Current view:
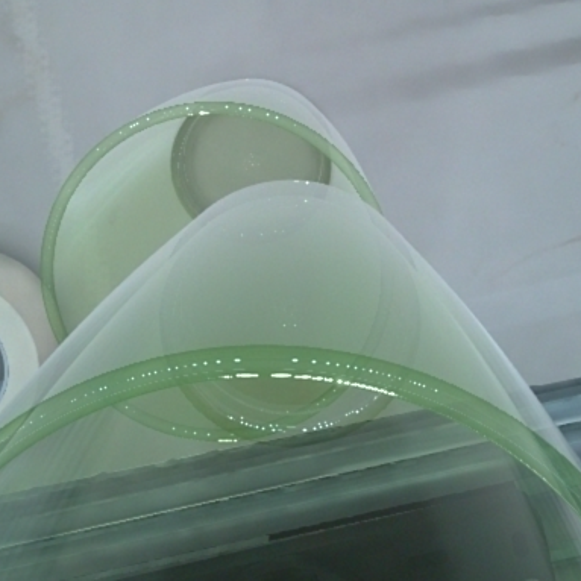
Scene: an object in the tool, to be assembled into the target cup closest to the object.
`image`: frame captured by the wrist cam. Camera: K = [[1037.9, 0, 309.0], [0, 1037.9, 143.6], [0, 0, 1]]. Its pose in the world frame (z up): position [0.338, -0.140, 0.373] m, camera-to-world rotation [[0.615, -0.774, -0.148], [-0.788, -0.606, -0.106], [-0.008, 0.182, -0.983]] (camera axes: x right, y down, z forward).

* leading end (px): (291, 306)
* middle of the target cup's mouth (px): (216, 278)
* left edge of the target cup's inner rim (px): (51, 248)
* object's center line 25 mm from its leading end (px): (289, 344)
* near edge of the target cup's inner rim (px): (245, 116)
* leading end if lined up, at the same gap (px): (214, 284)
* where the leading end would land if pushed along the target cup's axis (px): (291, 300)
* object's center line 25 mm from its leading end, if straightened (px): (288, 347)
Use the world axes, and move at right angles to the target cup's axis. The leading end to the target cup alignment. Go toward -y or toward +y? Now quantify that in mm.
17 mm +y
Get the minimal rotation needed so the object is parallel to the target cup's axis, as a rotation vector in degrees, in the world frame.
[0, -1, 0]
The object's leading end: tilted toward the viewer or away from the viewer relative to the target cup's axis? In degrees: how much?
1° away
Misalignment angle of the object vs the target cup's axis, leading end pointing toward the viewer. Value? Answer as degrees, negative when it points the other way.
-1
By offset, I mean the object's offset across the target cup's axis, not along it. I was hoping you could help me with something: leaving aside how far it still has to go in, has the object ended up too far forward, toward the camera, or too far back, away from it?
back
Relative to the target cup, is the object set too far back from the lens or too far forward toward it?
Too far back from the lens, 2 mm.
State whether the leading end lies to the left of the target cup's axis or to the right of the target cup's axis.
right
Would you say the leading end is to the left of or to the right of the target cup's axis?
right
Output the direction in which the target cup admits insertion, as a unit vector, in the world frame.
[0.00, 0.00, -1.00]
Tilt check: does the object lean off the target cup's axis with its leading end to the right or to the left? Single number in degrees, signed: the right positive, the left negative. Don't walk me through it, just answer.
0
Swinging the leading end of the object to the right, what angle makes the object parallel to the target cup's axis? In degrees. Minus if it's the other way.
0
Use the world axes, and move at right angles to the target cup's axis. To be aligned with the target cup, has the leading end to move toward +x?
no
